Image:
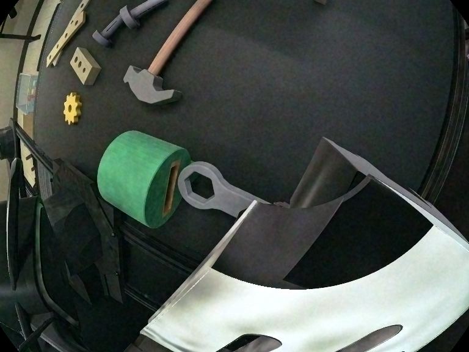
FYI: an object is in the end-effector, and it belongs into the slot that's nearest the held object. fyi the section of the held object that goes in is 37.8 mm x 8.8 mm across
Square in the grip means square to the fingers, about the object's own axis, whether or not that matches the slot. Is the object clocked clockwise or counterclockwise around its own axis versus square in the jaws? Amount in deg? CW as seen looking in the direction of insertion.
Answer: Counterclockwise, 2 degrees
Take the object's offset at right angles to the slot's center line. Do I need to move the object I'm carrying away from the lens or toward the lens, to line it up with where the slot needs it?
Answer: I need to move it toward the lens.
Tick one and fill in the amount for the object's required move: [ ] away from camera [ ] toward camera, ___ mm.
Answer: Toward camera, 4.0 mm
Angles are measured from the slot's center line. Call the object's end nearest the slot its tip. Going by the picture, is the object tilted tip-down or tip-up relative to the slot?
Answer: tip-up
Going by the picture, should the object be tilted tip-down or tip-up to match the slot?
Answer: tip-down
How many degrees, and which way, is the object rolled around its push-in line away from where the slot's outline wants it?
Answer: 7° counterclockwise.
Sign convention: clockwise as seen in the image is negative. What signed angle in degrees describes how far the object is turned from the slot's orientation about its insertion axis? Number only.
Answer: 7
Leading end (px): (180, 176)
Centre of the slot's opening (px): (170, 189)
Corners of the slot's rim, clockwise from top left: (171, 167), (179, 164), (170, 208), (163, 214)
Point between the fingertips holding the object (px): (279, 218)
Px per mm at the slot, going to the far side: 0.5
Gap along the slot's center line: 1.7 mm
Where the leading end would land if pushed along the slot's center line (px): (178, 175)
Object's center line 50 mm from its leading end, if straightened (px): (238, 200)
